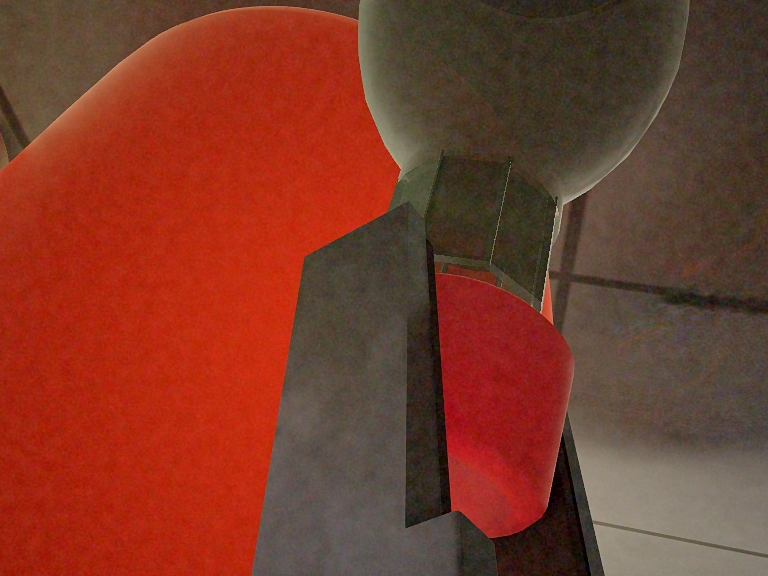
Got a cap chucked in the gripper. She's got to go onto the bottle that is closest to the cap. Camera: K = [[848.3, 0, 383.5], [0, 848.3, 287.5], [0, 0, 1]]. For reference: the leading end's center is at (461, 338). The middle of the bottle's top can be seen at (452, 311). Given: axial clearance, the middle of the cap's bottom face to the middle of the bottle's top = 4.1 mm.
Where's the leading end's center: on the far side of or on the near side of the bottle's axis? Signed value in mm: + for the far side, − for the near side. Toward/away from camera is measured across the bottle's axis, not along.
-0.2
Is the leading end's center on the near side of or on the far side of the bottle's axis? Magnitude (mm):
0.2 mm to the near side
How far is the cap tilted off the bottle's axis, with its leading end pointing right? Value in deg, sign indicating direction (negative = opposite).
4
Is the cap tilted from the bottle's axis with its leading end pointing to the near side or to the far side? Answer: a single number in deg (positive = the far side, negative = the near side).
-1
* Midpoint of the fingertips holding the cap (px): (444, 337)
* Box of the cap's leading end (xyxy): [356, 265, 572, 398]
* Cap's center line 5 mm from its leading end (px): (452, 367)
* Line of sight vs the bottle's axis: 55°
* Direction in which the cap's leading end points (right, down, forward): [0.29, -0.77, 0.57]
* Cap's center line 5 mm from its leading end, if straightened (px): (455, 368)
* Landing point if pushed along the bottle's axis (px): (466, 314)
